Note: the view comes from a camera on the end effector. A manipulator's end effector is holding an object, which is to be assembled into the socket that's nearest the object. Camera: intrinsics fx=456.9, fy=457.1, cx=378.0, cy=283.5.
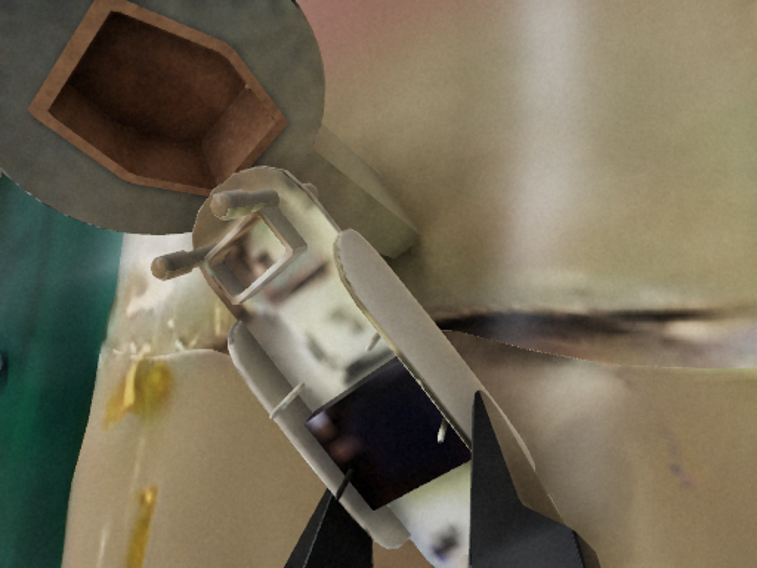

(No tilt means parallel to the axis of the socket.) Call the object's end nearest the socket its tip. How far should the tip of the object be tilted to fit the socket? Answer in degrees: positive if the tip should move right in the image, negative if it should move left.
+16°
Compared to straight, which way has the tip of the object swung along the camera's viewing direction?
Toward the camera
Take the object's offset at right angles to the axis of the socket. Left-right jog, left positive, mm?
2.1 mm
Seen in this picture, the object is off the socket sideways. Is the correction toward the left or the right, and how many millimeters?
Toward the left, 2.1 mm
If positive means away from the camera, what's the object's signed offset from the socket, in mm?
+7.2 mm
